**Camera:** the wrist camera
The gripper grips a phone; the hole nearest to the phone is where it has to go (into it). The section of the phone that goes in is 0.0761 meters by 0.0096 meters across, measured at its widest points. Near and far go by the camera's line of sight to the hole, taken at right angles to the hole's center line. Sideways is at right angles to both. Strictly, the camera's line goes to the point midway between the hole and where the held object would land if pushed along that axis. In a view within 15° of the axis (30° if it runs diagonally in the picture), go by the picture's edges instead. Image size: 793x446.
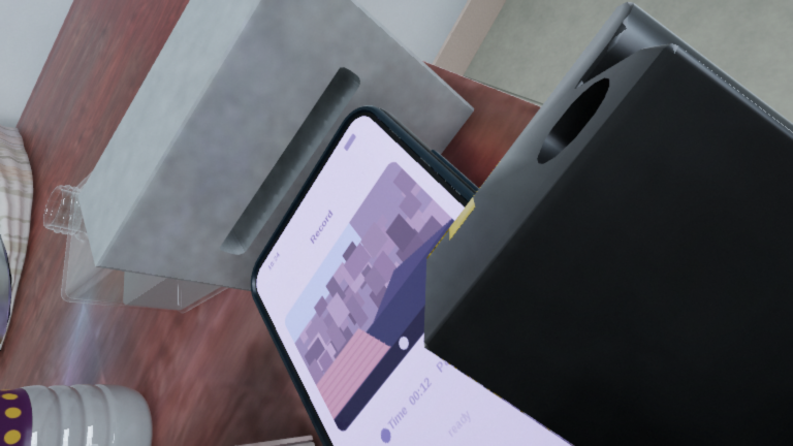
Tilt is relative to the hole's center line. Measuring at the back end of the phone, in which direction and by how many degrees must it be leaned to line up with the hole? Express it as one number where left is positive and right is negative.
-2°
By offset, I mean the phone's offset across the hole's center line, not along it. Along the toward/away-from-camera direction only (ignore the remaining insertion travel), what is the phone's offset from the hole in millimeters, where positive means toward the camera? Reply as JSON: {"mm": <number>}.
{"mm": -1.9}
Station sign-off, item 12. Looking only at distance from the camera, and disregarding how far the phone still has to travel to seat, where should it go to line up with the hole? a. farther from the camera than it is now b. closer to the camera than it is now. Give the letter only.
b
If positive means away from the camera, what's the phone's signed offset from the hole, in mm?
+1.9 mm
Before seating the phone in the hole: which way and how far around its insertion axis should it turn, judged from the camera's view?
clockwise 5°
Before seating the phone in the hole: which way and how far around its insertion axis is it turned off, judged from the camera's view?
counterclockwise 5°
